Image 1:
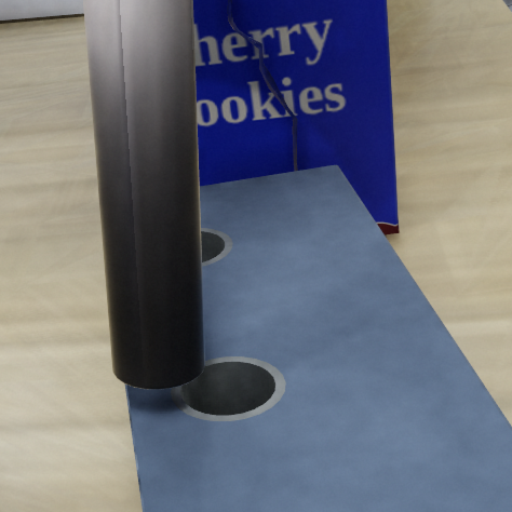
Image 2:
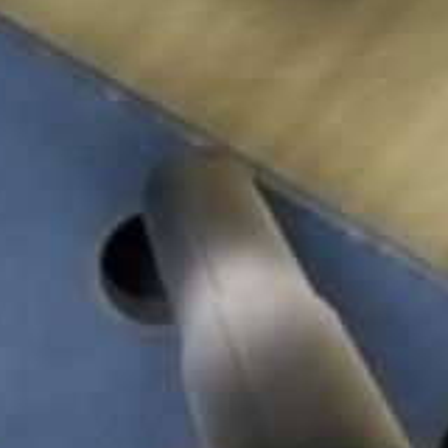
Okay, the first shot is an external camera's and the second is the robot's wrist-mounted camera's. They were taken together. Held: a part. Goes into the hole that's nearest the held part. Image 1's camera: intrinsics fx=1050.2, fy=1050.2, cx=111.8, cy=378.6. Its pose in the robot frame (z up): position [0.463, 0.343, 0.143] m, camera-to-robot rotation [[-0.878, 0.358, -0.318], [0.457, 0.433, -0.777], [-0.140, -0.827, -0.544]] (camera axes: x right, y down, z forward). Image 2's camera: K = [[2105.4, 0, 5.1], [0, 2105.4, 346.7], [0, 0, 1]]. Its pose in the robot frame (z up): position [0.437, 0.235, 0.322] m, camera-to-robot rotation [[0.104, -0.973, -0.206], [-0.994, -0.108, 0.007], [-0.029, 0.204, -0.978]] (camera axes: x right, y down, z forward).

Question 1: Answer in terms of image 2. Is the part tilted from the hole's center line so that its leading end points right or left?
Left
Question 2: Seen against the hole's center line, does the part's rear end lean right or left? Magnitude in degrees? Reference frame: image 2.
Right, 3°
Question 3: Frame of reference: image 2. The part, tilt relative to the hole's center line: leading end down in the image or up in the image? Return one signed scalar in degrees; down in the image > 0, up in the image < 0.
-7
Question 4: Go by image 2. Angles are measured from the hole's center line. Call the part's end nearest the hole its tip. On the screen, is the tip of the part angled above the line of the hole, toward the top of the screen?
Yes
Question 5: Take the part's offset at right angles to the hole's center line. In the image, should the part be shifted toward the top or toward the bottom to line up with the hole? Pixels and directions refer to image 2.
Toward the bottom
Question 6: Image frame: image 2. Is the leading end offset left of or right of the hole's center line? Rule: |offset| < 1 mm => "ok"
Right
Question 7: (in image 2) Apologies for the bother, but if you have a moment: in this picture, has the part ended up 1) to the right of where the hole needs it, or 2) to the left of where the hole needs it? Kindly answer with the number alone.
1
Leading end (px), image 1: (158, 369)
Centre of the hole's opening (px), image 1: (227, 387)
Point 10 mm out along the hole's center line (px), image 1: (222, 335)
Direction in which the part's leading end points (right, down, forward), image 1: [0.07, 0.89, 0.46]
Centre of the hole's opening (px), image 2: (158, 268)
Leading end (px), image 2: (198, 202)
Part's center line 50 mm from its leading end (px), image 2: (247, 318)
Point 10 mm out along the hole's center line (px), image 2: (161, 281)
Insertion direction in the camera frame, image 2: [0.03, -0.20, 0.98]
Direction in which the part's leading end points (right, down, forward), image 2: [-0.02, -0.31, 0.95]
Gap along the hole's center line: 0.0060 m
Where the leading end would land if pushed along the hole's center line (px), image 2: (195, 195)
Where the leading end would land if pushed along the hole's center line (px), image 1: (163, 399)
